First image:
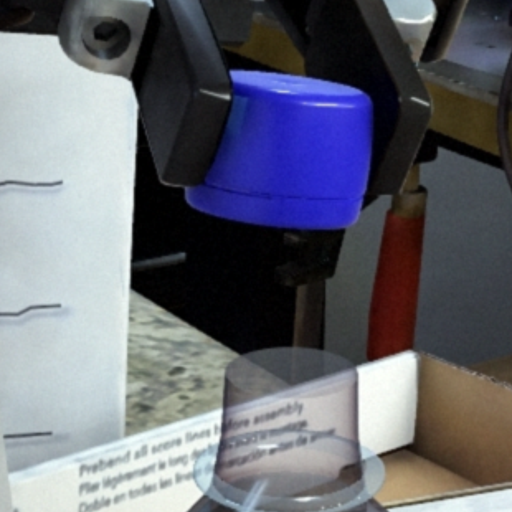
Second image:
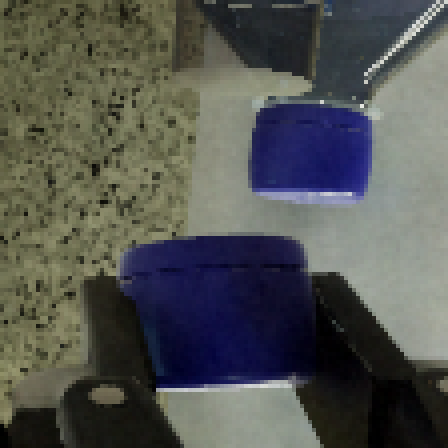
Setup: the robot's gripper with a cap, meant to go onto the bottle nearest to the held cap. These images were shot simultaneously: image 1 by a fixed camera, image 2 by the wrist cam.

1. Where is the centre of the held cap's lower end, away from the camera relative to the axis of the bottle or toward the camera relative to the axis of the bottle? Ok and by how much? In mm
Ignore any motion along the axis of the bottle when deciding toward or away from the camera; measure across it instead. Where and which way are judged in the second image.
Toward, 4 mm
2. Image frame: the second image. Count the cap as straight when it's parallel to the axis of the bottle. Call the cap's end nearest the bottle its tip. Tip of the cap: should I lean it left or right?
Right.
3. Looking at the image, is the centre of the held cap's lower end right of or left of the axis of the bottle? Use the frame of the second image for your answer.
Left
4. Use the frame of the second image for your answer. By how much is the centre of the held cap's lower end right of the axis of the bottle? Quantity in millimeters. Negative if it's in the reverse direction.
-2
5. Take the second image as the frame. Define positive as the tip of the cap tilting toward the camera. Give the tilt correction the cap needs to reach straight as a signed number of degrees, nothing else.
5
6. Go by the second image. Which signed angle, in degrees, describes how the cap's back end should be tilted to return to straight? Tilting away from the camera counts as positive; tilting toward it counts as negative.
+5°
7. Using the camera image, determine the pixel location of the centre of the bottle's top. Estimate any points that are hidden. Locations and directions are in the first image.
(291, 371)
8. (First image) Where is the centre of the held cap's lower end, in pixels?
(271, 211)
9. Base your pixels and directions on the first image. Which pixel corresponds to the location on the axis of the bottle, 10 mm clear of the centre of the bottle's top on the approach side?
(292, 316)
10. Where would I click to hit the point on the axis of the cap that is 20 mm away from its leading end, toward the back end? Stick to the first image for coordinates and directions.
(286, 93)
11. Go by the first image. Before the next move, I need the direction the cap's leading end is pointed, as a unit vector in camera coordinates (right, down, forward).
[-0.13, 0.98, 0.17]
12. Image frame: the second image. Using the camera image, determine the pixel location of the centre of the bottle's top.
(240, 83)
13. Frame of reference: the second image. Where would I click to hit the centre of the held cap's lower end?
(209, 249)
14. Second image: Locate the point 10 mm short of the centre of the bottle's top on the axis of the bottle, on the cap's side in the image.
(235, 143)
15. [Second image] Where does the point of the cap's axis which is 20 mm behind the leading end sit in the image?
(219, 375)
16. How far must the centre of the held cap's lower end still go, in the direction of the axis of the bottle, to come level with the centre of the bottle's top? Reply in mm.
28 mm
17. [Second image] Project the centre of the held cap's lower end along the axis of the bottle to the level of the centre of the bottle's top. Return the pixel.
(226, 77)
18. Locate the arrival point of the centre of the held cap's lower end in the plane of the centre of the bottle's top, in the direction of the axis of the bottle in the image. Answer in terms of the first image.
(268, 366)
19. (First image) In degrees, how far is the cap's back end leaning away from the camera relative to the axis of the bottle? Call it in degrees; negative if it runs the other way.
9
